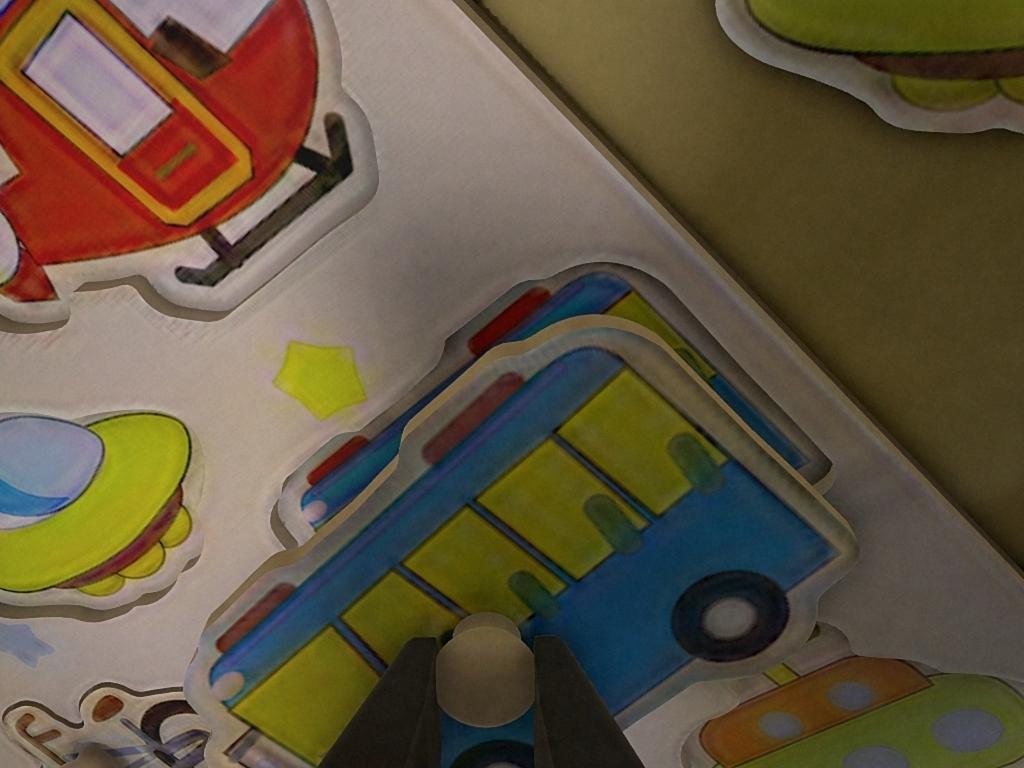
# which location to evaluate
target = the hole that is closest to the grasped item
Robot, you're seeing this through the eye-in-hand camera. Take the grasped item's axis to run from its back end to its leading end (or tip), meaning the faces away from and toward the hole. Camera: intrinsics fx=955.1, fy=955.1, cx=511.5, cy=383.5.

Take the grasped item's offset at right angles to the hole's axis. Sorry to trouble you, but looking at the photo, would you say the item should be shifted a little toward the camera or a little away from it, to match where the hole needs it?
away
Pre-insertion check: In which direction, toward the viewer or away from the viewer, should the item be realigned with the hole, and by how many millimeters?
Away from the viewer, 3.2 mm
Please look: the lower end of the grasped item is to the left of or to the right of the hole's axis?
Right
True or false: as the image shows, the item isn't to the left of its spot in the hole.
True
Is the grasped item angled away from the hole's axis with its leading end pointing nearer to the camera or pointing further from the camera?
Further
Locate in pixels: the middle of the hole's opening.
[513, 518]
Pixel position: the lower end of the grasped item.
[491, 628]
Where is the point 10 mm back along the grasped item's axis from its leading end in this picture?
[490, 688]
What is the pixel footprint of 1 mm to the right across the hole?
7.0
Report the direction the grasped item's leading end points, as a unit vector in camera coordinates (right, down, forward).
[0.00, -0.44, 0.90]
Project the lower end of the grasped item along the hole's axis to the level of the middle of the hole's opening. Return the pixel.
[522, 503]
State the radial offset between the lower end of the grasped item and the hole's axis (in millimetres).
3.2 mm
